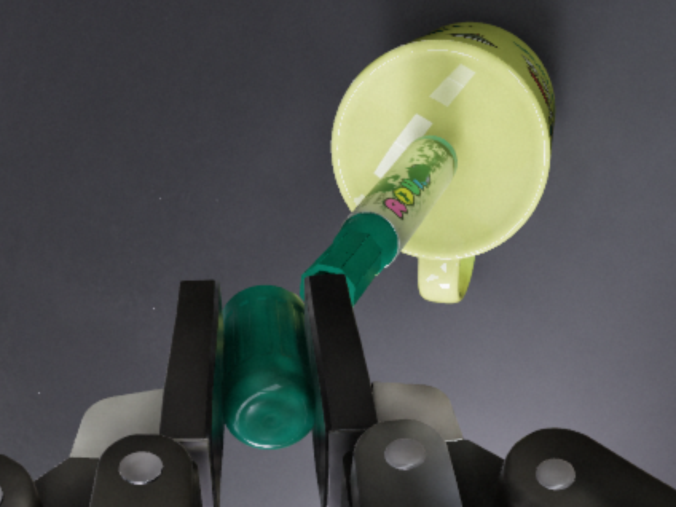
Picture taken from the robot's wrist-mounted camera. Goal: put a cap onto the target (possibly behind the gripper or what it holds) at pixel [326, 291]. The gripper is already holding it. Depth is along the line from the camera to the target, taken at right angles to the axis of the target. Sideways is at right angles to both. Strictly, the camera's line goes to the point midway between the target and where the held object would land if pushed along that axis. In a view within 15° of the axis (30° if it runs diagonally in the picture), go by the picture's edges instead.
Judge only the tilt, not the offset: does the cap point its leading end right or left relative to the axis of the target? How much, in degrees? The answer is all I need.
left, 20°
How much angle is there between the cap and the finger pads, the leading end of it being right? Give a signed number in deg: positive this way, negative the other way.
-1
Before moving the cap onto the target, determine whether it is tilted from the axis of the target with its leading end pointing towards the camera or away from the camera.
away
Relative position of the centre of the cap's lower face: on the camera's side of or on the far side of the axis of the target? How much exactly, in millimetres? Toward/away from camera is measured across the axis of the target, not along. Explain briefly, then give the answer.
Leading end at [264, 323], target at [326, 291]
Gap along the axis ≈ 18.5 mm
Pushed straight on, it lands at [300, 286]
Its miss has a component of 13.5 px away from the camera
Scale that way ≈ 3.94 px/mm
Offset = 13.5 / 3.94 = 3.4 mm
So: far side, 3.4 mm
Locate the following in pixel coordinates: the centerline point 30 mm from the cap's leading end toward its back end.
[271, 408]
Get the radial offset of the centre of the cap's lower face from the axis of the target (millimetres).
6.0 mm
